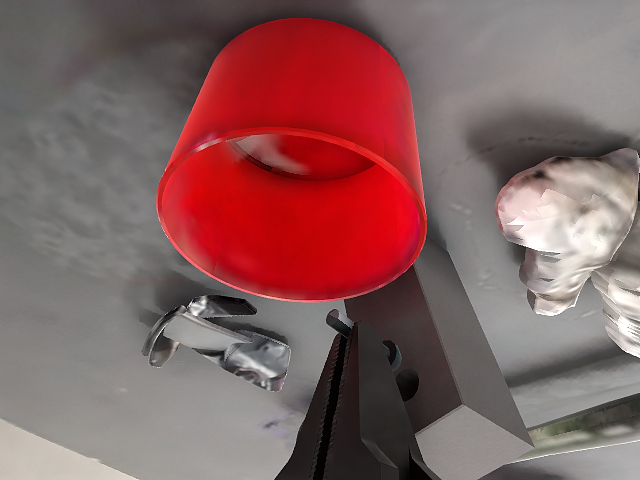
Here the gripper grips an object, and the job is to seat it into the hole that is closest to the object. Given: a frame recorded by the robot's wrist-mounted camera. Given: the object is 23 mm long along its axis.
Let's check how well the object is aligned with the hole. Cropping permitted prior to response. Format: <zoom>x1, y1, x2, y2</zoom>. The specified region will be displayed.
<zoom>270, 280, 440, 450</zoom>
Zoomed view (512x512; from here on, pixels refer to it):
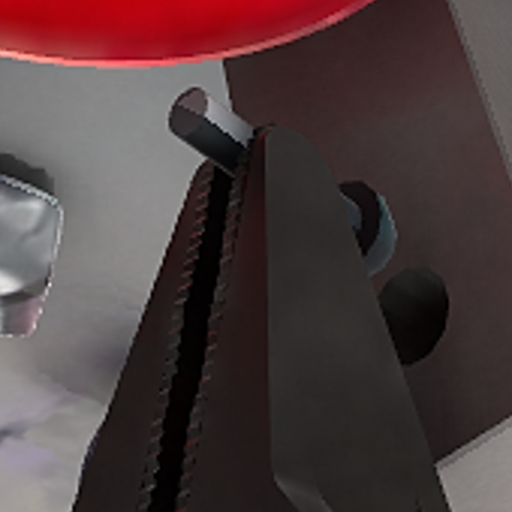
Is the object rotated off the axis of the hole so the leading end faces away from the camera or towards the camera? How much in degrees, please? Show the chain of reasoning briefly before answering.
Leading end at (373, 247)
20 mm back along its center line: (201, 120)
If it were straight, that would be at (190, 136)
The difference has a component of 0.9 px towards the camera
At about 8.1 px/mm, that's 0.9 / 8.1 = 0.1 mm
Its tail end leans asin(0.1 / 20) = 0° that way
Answer: 0°
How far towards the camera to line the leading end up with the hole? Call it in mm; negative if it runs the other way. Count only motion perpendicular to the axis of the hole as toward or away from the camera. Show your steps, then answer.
Leading end at (373, 247), hole at (408, 315)
Gap along the axis ≈ 6.8 mm
Pushed straight in, it lands at (429, 281)
Its miss has a component of 1.6 px towards the camera
Scale that way ≈ 9.13 px/mm
Offset = 1.6 / 9.13 = 0.2 mm
Answer: -0.2
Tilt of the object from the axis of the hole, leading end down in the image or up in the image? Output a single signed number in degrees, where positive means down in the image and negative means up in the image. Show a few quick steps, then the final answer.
Leading end at (373, 247)
20 mm back along its center line: (201, 120)
If it were straight, that would be at (190, 136)
The difference has a component of 19.5 px up in the image
At about 14.13 px/mm, that's 19.5 / 14.13 = 1.4 mm
Its tail end leans asin(1.4 / 20) = 4° that way, so its leading end points down in the image
Answer: 4
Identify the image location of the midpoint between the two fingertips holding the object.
(266, 110)
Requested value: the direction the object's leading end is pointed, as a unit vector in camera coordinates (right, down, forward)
[0.68, 0.56, 0.48]
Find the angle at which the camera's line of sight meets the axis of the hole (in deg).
46°
